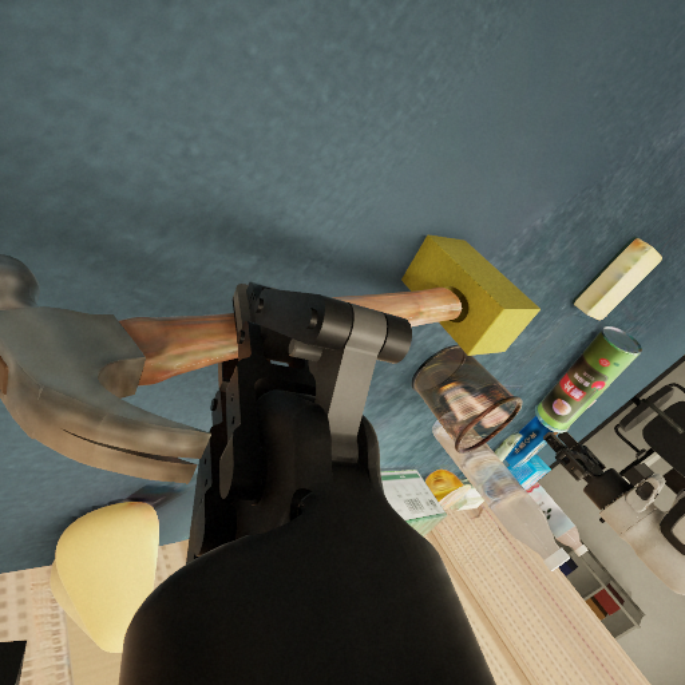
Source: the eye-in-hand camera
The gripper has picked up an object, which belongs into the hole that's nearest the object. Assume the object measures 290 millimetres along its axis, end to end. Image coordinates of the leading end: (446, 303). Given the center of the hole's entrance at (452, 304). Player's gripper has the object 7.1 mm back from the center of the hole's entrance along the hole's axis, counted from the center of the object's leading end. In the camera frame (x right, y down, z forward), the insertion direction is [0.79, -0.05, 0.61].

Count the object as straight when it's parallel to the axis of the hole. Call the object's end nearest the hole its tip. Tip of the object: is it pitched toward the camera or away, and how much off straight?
Away, 14°
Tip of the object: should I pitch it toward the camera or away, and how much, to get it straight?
Toward, 14°
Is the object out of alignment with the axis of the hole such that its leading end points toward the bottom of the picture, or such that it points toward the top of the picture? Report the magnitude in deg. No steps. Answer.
up, 4°
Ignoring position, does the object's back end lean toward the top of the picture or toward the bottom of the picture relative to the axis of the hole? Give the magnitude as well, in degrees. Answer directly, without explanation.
down, 4°
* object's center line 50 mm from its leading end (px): (415, 308)
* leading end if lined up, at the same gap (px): (447, 304)
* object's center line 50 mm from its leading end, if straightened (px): (401, 302)
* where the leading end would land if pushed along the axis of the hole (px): (451, 303)
